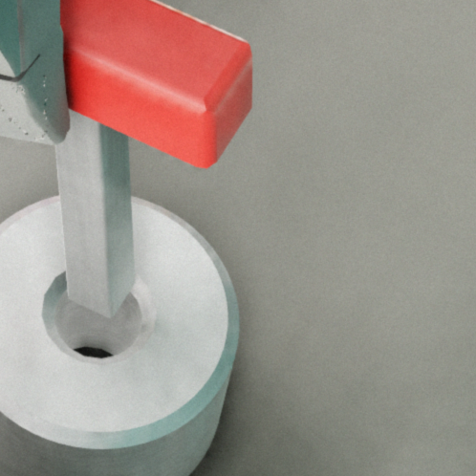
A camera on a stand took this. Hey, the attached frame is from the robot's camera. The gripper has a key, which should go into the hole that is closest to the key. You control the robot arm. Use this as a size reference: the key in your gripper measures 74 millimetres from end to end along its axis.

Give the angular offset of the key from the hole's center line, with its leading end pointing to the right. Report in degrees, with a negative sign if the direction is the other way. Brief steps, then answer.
Leading end at [101, 290]
50 mm back along its center line: [89, 108]
If it were straight, that would be at [124, 137]
The difference has a component of 39.2 px to the left
At about 7.18 px/mm, that's 39.2 / 7.18 = 5.5 mm
Its back end leans asin(5.5 / 50) = 6° that way, so its leading end points to the right
Final answer: +6
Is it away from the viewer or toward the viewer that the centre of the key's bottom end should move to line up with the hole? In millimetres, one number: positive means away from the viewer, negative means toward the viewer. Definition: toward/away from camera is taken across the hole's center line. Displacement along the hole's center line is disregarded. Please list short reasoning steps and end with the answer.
Leading end at [101, 290], hole at [99, 312]
Gap along the axis ≈ 4.6 mm
Pushed straight in, it lands at [99, 303]
Its miss has a component of 9.2 px away from the viewer
Scale that way ≈ 5.85 px/mm
Offset = 9.2 / 5.85 = 1.6 mm
Final answer: -1.6
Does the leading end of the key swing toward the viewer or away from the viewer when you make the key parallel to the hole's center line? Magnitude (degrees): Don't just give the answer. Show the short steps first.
If it were straight, the key would be seen about 26° from end-on
It's seen about 31° from end-on
Its back end leans 31 - 26 = 5° away from the viewer, so its leading end points toward the viewer
Final answer: away, 5°
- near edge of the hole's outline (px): [91, 360]
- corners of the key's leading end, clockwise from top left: [91, 260], [137, 281], [111, 321], [66, 299]
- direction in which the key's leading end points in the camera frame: [-0.01, 0.49, 0.87]
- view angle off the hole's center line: 25°
